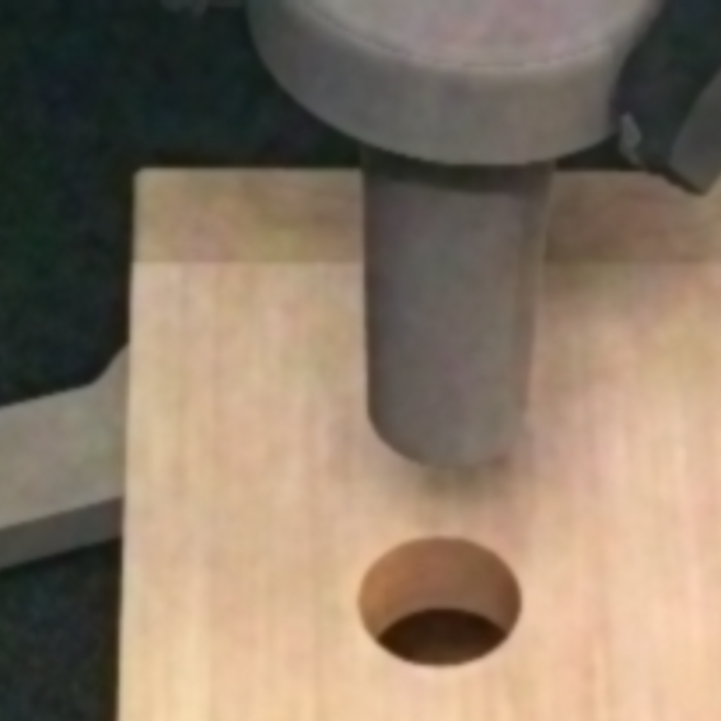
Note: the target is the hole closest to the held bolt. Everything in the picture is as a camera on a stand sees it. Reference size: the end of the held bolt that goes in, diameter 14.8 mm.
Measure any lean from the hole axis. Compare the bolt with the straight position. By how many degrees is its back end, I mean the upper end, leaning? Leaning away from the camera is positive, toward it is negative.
+4°
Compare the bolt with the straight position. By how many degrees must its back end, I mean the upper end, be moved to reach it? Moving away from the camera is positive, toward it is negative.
-4°
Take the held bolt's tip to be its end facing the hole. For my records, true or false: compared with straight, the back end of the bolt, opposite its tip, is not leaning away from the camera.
False
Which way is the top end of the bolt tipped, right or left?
It's tipped right.
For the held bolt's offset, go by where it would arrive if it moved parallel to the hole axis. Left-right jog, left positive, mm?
2 mm
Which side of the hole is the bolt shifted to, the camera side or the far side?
The far side, 4 mm.
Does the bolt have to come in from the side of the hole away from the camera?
Yes
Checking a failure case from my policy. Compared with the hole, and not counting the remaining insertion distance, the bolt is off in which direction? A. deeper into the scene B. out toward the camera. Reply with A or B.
A
